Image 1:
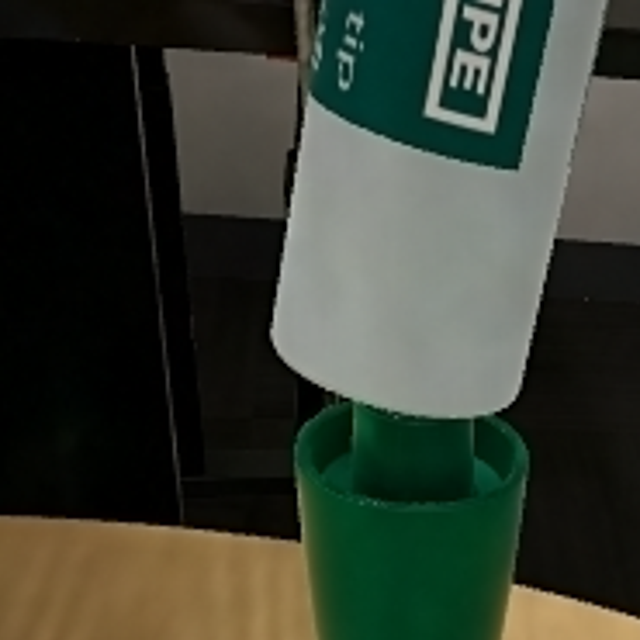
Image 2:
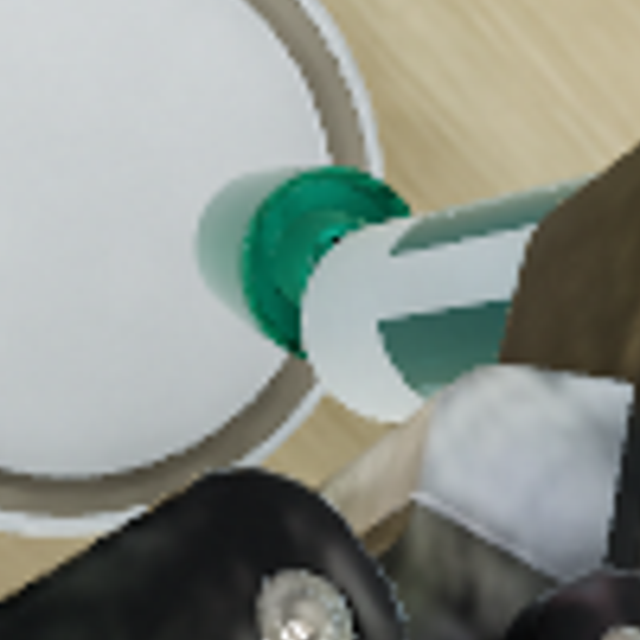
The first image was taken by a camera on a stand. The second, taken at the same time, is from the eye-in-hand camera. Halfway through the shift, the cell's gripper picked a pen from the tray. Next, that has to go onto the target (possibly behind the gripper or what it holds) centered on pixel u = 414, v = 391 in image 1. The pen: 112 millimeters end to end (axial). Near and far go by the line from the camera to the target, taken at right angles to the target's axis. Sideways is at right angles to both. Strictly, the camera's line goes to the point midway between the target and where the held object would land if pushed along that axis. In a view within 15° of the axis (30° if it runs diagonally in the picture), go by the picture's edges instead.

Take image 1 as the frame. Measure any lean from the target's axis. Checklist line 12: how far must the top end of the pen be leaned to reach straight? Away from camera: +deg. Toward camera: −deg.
-6°
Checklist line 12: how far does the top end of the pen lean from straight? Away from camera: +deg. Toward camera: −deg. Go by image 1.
6°
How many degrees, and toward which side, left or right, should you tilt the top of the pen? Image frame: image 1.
9 degrees, left
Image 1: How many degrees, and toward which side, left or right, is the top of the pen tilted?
9 degrees, right
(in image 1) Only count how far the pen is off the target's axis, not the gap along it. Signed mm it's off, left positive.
1.3 mm
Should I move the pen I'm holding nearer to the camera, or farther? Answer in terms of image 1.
I should move it farther.
